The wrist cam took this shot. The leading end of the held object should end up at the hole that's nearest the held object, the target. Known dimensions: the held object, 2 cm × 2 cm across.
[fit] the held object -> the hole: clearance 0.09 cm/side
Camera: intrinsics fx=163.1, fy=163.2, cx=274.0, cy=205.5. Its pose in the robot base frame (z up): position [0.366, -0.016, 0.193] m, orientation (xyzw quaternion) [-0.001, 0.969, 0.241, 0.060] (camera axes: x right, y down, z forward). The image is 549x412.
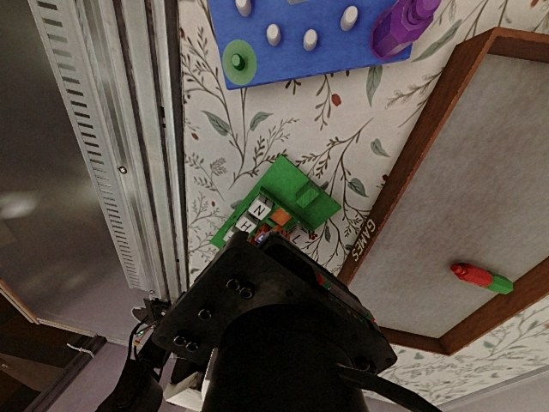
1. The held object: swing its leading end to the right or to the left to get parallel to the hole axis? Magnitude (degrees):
Can't tell exactly from this view: somewhere between 9° left and 19° right. I'd look again from closer, or from another side.
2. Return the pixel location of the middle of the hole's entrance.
[280, 218]
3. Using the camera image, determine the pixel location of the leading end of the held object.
[278, 234]
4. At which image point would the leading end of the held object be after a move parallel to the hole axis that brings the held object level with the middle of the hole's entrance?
[280, 218]
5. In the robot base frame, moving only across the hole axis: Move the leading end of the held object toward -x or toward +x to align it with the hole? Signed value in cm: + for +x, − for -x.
0.00
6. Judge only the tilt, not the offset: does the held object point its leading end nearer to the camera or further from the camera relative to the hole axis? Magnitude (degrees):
Hard to tell from this view: somewhere between 10° nearer and 17° further. I'd look again from closer, or from another side.
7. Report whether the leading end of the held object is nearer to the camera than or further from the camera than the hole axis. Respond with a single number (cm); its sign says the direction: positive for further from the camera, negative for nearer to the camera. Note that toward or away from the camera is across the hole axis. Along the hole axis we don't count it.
+0.02
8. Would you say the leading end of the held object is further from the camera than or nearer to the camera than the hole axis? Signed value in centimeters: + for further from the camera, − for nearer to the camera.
+0.02
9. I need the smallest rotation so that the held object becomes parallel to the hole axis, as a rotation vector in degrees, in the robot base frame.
[1, -2, 0]
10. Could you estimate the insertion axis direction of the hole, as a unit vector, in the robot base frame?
[0.00, 0.00, -1.00]
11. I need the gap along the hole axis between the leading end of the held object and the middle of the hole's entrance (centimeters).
3.18
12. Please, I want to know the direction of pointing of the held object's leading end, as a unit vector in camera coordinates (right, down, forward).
[0.15, -0.49, 0.86]
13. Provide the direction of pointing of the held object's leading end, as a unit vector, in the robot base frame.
[-0.03, -0.02, -1.00]
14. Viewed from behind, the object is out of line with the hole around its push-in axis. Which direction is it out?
Clockwise
